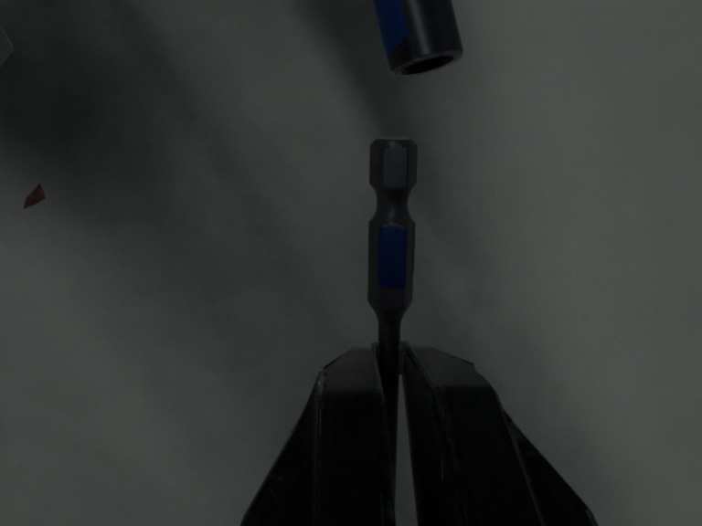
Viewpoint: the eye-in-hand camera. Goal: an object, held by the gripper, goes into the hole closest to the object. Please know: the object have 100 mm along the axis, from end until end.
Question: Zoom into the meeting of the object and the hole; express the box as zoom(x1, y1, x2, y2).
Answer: zoom(290, 30, 640, 380)
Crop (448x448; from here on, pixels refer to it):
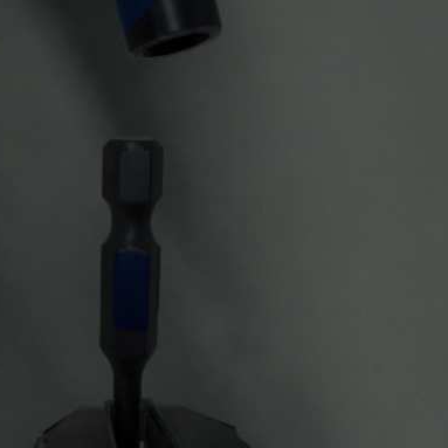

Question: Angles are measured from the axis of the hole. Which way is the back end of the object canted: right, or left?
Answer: It's canted left.

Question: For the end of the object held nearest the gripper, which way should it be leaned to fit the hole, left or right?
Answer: right

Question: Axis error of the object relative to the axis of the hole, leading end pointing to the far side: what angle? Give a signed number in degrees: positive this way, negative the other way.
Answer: -10.6

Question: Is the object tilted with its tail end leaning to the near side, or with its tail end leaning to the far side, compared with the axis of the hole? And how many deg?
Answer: 10.6° to the far side

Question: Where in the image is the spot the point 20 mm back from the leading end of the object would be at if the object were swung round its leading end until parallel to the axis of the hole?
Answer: [173, 305]

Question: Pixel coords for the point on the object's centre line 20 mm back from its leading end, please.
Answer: [129, 304]

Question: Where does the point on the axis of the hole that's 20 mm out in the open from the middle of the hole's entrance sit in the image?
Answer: [219, 228]

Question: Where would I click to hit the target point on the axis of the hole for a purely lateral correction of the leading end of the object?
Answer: [192, 115]

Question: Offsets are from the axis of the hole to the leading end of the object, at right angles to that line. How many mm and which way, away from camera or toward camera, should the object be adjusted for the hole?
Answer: 7 mm toward the camera.

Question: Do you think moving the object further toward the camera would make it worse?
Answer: No

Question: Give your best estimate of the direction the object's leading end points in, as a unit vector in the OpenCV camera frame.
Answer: [0.01, -0.96, -0.27]

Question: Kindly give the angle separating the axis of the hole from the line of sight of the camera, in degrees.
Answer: 78.9

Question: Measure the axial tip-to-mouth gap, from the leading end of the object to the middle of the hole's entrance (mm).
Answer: 8

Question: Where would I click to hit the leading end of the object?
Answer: [133, 138]

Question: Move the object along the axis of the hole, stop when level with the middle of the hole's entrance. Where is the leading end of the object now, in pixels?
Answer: [117, 73]
